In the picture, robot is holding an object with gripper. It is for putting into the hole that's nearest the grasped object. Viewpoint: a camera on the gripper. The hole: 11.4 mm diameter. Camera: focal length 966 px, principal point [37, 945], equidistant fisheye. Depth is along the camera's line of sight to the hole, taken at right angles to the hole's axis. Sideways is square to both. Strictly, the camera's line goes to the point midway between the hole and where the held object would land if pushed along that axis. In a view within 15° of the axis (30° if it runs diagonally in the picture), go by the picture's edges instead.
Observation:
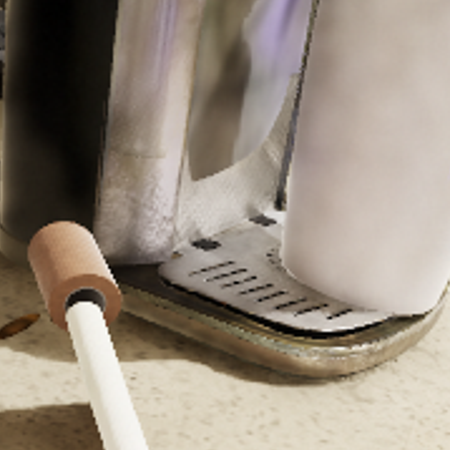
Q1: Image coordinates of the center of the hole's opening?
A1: [85, 304]
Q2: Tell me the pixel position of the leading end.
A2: [83, 313]
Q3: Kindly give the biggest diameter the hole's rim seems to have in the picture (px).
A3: 39 px
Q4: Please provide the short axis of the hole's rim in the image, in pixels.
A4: 32 px
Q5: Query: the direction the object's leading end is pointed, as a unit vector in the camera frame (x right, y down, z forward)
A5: [-0.12, -0.94, 0.31]
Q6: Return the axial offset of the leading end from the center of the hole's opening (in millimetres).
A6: 10.0 mm
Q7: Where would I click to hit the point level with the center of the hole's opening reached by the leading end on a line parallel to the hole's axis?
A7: [76, 298]
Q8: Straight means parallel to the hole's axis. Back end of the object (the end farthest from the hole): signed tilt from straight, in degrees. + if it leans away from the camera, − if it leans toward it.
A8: 5.2°
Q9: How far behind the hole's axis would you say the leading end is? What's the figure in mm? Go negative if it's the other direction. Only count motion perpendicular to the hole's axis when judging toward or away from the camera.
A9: -3.2
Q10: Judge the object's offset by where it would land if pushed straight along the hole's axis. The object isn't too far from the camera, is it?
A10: No, it isn't.
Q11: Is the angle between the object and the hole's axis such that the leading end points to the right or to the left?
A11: right
